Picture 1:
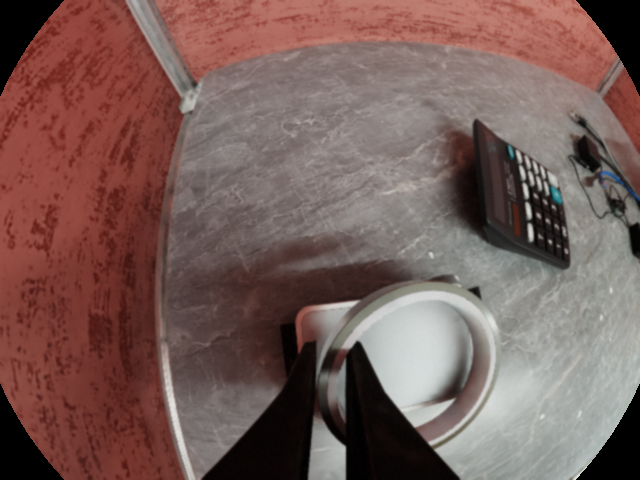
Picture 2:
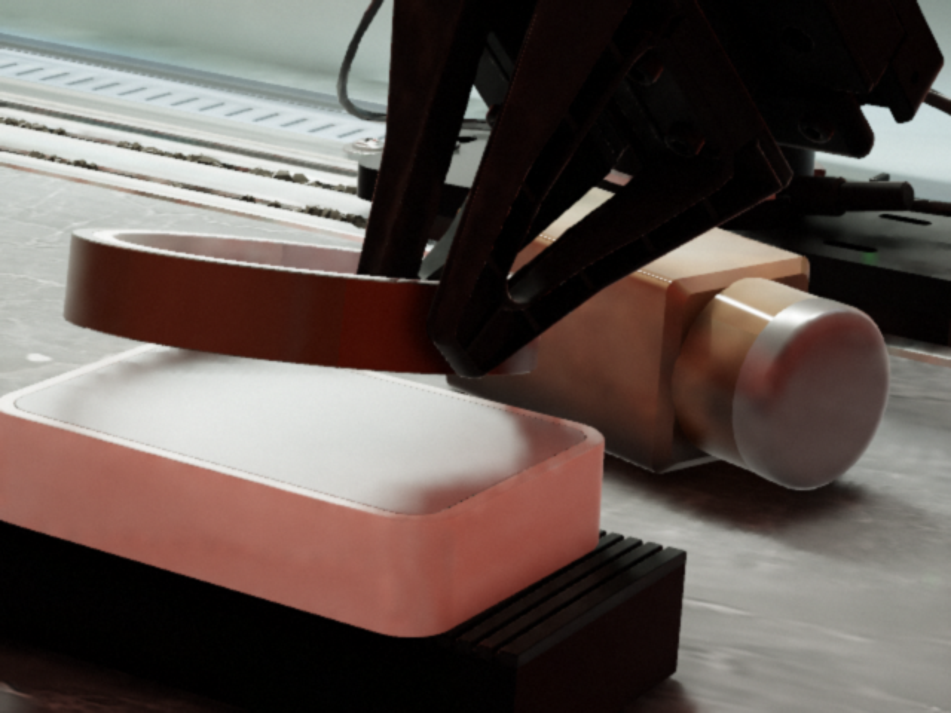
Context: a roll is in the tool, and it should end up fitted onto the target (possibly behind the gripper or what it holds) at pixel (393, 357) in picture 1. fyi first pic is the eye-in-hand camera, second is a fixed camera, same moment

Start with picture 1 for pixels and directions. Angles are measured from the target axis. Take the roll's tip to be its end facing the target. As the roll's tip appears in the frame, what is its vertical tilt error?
Tip tilted up
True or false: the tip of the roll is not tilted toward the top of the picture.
False
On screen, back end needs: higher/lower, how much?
Higher, 11°
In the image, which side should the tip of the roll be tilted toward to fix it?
Right
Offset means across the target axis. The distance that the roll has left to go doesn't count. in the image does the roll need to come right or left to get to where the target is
left
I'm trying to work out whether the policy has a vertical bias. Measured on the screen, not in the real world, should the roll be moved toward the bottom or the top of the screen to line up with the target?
Top
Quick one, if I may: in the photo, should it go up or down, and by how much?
Up, 6.0 mm
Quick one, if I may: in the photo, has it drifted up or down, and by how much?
Down, 6.0 mm
